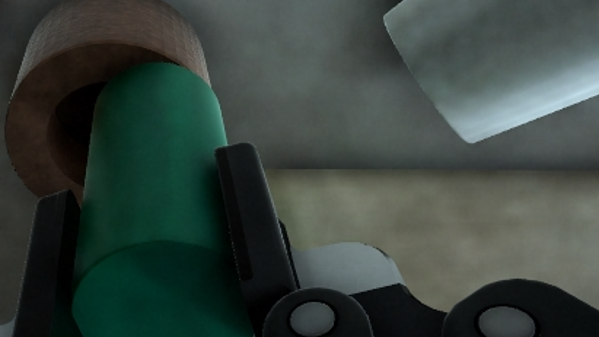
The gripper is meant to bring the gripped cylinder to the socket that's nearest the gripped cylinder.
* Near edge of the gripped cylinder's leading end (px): (157, 60)
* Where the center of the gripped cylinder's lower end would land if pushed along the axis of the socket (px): (157, 117)
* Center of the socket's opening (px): (111, 139)
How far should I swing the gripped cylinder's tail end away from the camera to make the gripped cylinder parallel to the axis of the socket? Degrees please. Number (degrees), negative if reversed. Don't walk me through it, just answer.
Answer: 0
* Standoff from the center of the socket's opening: 0.4 mm
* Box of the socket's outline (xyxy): [46, 81, 176, 193]
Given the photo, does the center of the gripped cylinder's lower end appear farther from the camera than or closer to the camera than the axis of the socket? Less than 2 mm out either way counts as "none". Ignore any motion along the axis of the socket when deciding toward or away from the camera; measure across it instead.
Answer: Closer
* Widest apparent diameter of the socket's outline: 130 px
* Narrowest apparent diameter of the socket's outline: 110 px
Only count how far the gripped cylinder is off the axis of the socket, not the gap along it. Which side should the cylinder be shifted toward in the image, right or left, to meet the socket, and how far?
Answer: Left, 10.4 mm
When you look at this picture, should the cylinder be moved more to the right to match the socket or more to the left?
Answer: left
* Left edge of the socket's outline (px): (45, 140)
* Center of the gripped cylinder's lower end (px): (157, 118)
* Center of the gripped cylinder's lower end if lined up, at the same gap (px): (111, 140)
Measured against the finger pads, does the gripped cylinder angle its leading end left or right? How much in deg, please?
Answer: Right, 1°
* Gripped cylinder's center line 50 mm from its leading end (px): (165, 272)
